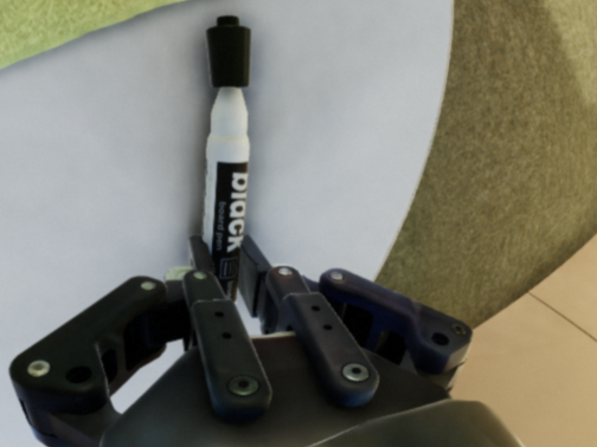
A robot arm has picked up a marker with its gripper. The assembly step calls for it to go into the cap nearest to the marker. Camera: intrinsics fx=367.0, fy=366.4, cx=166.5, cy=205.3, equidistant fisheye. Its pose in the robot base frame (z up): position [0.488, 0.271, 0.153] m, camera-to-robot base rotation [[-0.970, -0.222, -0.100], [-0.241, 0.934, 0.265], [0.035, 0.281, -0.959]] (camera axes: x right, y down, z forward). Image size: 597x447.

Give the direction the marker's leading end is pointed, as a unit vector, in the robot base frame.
[0.22, -0.97, 0.02]

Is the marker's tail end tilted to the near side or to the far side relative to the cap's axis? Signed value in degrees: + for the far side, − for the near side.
0

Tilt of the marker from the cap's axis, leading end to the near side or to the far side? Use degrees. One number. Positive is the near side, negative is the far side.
0

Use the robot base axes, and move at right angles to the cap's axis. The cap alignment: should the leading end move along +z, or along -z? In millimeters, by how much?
Can't tell exactly from this view: somewhere between 2.0 mm -z and 8.0 mm +z. I'd look again from closer, or from another side.

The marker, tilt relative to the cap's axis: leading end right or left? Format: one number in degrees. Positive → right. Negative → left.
3

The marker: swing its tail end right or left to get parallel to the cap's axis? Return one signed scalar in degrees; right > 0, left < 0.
3

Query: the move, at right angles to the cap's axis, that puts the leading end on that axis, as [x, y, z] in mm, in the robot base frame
[0.1, 0.0, 0.1]

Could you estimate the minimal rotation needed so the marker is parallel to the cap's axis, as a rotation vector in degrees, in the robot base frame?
[1, 0, 3]

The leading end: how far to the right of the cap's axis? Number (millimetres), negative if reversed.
0.1

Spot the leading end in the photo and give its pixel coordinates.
(230, 87)

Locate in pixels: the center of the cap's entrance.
(230, 85)

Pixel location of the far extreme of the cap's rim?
(230, 86)

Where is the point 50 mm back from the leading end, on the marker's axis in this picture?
(224, 209)

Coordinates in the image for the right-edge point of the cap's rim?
(248, 85)

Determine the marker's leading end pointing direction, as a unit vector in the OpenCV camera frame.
[0.02, -0.95, -0.30]

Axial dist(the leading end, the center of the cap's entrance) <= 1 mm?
Yes

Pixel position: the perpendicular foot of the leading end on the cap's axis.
(230, 87)

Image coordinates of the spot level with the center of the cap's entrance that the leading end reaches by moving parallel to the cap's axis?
(230, 85)

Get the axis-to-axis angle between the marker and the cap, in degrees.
3°
